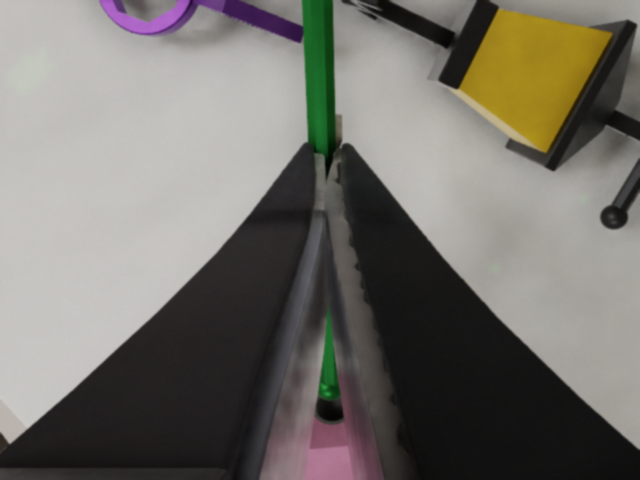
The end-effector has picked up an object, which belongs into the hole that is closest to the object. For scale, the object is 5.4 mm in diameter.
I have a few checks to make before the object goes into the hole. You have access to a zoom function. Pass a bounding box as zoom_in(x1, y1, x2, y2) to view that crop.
zoom_in(230, 290, 420, 480)
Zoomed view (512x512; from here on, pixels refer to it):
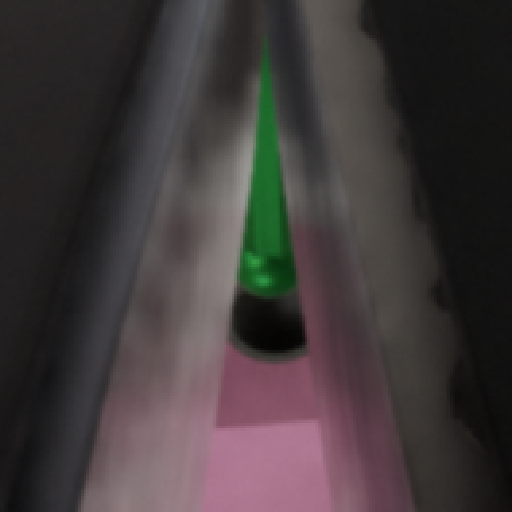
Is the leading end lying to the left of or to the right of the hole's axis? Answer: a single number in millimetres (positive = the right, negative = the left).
0
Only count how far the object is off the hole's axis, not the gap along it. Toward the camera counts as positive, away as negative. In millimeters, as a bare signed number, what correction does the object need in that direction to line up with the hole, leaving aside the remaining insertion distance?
-3
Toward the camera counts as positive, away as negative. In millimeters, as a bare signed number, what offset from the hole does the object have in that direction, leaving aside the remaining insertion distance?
3
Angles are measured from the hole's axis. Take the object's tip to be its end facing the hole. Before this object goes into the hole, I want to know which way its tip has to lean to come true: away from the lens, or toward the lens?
Away from the lens
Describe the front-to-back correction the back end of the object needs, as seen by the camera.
Leaning toward the camera
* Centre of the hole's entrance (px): x=275, y=315
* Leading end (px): x=270, y=287
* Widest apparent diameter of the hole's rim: 89 px
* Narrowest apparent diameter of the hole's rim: 74 px
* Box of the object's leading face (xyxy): [235, 263, 306, 312]
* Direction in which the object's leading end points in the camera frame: [0.03, 0.89, 0.46]
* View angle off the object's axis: 47.8°
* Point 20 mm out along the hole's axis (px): x=267, y=120
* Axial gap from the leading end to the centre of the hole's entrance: 7 mm
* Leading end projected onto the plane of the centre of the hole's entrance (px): x=273, y=348
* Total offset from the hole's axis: 3 mm
